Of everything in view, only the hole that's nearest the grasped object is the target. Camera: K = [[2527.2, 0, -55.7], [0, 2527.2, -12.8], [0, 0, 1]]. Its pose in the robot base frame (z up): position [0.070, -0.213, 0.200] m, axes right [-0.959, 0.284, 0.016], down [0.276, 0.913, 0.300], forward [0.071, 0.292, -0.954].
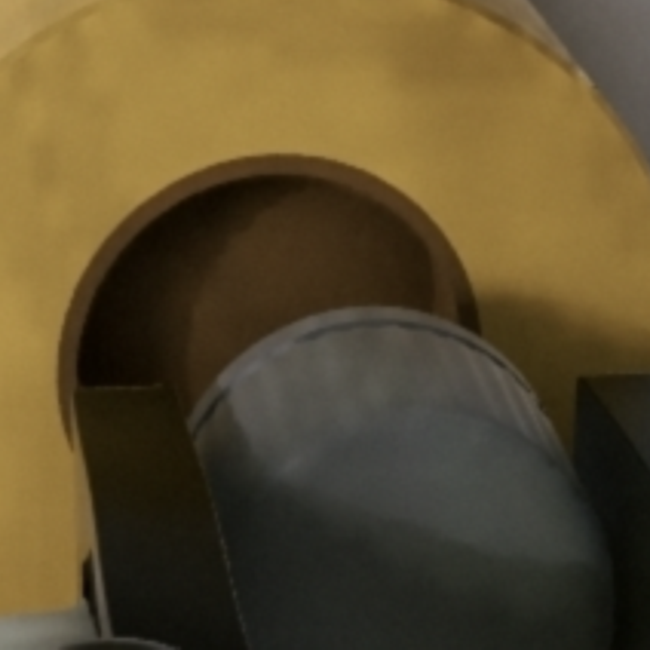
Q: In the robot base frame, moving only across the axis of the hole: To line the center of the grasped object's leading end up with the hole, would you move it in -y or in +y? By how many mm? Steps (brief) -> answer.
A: Move right ≈ -3.1 mm, along [-1.00, -0.04, 0.00]
Move away from the camera ≈ -4.4 mm, along [-0.04, 1.00, 0.00]
y: -3.1 × -0.04 + -4.4 × 1.0 = -4.3 mm
Answer: -y, 4.3 mm
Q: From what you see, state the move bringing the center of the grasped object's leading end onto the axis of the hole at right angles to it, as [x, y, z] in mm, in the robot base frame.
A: [3.3, -4.3, 0.0]
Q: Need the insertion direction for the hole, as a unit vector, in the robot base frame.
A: [0.00, 0.00, -1.00]
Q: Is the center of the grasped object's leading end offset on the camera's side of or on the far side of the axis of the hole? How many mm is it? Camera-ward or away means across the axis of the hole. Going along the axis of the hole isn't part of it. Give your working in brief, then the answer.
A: Leading end at (362, 509), hole at (269, 368)
Gap along the axis ≈ 15.2 mm
Pushed straight in, it lands at (327, 407)
Its miss has a component of 54.4 px away from the camera
Scale that way ≈ 12.25 px/mm
Offset = 54.4 / 12.25 = 4.4 mm
Answer: Far side, 4.4 mm
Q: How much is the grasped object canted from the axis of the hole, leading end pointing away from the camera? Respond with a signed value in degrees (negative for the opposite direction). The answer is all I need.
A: +4
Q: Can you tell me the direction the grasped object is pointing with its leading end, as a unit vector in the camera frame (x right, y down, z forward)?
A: [0.00, -0.24, 0.97]
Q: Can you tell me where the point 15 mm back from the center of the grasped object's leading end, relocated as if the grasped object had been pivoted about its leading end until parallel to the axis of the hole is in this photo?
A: (404, 628)
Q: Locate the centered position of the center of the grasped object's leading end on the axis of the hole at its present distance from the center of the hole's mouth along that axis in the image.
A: (300, 467)
